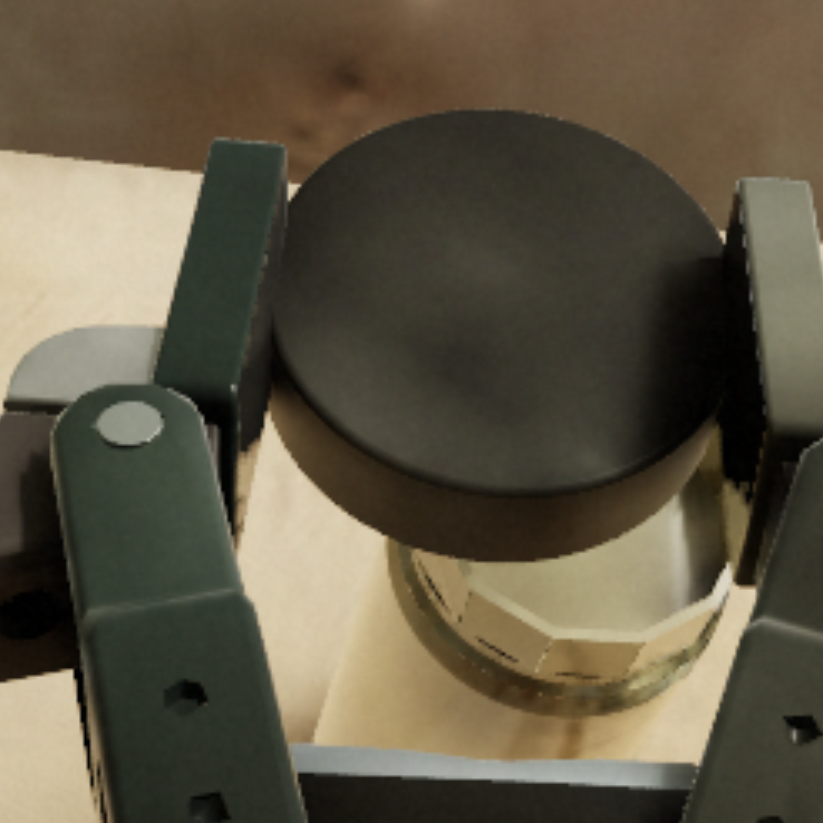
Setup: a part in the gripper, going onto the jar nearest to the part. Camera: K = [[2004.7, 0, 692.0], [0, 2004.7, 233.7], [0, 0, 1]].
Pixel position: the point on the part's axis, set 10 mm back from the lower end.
[505, 305]

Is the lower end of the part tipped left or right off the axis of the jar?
right

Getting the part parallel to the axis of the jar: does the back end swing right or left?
right

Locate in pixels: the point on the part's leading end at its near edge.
[408, 549]

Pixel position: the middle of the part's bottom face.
[494, 361]

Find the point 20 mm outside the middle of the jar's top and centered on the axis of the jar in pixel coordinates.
[632, 401]

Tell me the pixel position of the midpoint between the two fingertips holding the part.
[509, 223]

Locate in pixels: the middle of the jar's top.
[592, 485]

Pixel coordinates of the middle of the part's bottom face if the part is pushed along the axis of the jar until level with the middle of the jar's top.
[438, 516]

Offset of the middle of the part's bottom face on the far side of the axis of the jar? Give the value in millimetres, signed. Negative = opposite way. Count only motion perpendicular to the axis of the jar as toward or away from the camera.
-12.1

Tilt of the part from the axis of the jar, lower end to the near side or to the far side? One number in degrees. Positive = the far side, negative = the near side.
0
